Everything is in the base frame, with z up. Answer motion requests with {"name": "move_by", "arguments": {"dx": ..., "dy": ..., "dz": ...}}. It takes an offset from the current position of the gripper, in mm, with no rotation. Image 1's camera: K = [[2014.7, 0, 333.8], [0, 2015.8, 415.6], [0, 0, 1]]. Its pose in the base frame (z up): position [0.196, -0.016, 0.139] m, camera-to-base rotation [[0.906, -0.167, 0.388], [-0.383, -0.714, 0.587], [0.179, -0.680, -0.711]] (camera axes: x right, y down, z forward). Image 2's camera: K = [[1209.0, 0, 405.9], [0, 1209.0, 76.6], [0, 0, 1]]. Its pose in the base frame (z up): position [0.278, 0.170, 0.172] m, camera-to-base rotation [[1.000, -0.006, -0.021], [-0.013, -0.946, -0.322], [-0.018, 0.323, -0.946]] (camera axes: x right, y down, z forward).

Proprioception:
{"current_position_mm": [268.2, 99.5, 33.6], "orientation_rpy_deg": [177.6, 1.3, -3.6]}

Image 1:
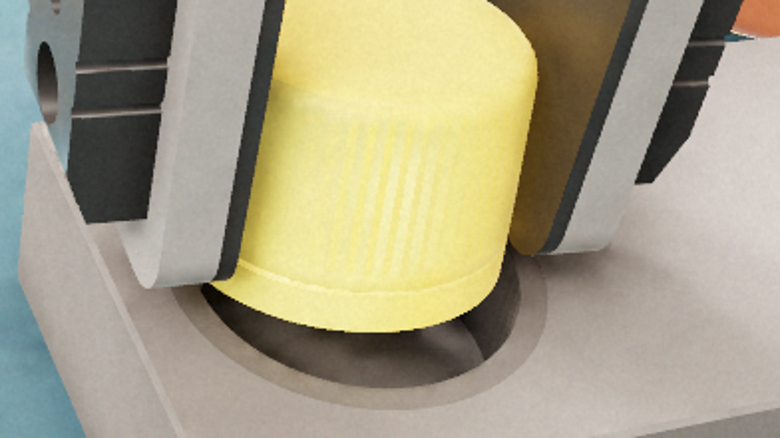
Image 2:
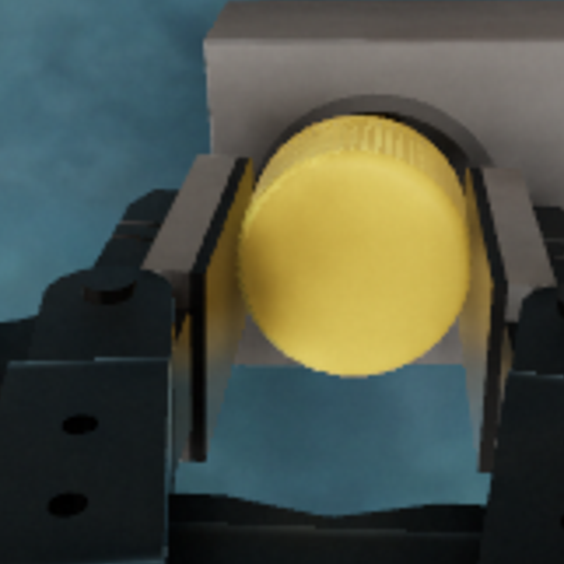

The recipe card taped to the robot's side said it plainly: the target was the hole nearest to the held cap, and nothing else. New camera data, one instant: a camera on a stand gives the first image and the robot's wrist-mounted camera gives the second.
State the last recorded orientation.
[177.6, 1.3, -3.6]
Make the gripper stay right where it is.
{"name": "move_by", "arguments": {"dx": 0.0, "dy": 0.0, "dz": 0.0}}
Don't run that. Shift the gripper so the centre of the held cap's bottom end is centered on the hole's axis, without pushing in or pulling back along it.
{"name": "move_by", "arguments": {"dx": 2.4, "dy": -0.5, "dz": 0.0}}
